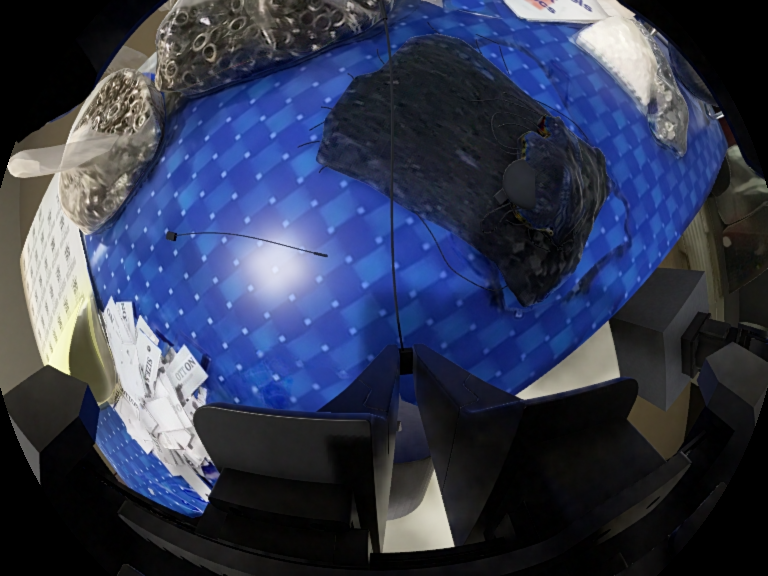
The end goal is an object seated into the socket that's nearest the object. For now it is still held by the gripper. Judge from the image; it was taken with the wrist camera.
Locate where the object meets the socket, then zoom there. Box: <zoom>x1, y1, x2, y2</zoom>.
<zoom>310, 280, 480, 450</zoom>
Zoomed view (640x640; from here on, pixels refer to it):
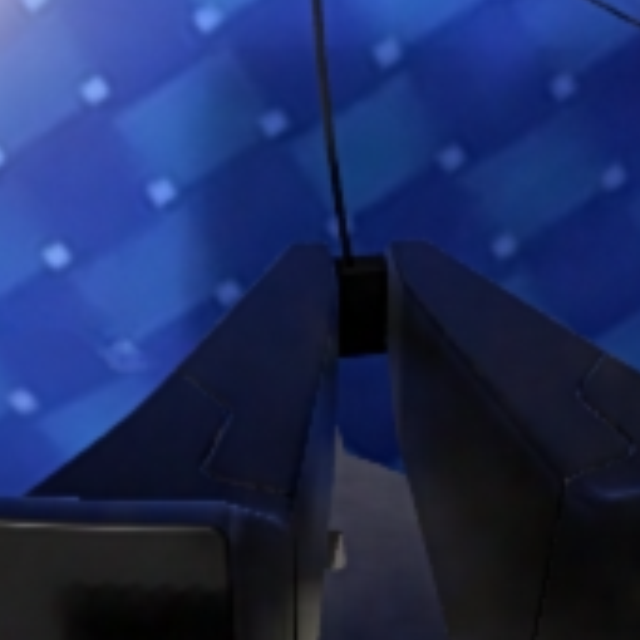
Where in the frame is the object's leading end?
(357,349)
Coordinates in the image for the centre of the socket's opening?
(288,544)
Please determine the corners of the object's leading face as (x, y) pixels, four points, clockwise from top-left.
(322,344), (386,338), (392,355), (327,361)
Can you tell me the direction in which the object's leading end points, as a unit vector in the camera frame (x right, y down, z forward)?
[0.02, 0.95, 0.32]
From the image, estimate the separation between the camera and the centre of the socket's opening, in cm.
12.4 cm
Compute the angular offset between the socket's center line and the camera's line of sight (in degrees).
56.0
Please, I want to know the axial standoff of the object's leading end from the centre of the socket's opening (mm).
26.2
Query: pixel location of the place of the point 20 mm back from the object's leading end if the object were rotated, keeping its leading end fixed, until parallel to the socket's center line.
(390,172)
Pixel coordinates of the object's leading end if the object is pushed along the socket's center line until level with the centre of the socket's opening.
(316,547)
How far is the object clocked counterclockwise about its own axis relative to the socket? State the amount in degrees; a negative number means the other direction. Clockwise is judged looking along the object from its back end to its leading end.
6.5
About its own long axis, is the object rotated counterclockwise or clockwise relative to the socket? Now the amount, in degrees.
6.5° counterclockwise
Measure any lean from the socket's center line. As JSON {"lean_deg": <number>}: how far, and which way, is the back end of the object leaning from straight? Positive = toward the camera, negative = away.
{"lean_deg": 13.8}
